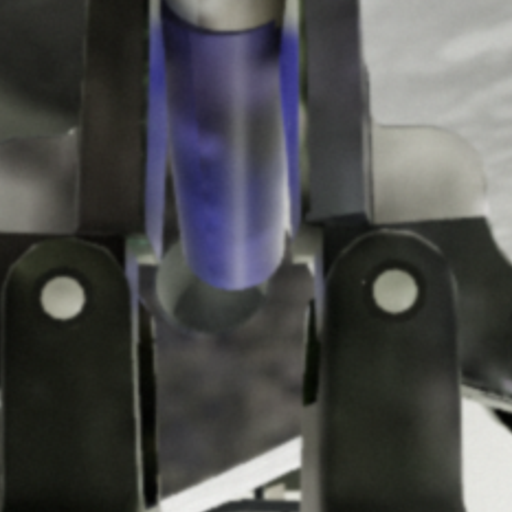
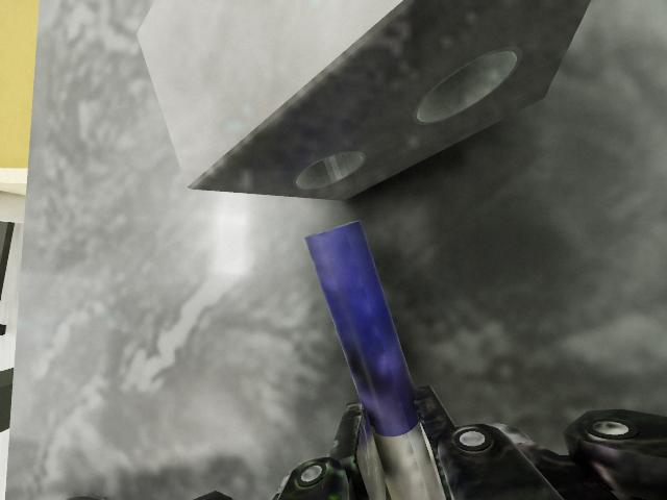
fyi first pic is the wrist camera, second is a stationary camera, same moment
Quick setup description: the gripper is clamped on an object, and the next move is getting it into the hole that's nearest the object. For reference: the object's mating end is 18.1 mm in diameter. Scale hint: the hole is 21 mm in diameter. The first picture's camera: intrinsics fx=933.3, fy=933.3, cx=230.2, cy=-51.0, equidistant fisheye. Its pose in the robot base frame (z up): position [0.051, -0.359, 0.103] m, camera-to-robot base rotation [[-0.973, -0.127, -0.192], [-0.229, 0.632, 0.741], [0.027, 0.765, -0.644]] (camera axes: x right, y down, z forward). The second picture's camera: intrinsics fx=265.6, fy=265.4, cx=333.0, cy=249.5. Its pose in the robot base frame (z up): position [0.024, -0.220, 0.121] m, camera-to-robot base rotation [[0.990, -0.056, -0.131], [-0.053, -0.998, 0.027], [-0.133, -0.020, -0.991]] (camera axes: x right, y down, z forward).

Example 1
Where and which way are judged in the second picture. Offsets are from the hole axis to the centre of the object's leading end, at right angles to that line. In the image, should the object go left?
No

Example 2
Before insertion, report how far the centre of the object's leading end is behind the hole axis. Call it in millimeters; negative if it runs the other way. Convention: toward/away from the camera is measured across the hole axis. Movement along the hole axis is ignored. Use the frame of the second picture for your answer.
0.9

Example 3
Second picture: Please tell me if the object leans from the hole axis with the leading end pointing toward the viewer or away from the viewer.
toward

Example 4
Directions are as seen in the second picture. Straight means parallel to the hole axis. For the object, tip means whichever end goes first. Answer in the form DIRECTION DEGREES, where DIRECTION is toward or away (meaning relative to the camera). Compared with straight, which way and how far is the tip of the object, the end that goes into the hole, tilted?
toward 8
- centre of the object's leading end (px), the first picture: [233, 246]
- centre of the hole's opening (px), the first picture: [211, 280]
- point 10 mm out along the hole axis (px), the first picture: [206, 262]
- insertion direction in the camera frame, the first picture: [0.06, 0.64, 0.76]
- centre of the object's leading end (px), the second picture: [331, 227]
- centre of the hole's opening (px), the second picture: [329, 172]
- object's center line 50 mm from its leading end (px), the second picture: [384, 377]
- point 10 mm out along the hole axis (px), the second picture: [341, 203]
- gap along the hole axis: 15.6 mm
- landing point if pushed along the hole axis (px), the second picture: [314, 179]
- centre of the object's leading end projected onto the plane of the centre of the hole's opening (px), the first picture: [238, 276]

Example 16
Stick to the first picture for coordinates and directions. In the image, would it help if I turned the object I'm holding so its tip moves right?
Yes
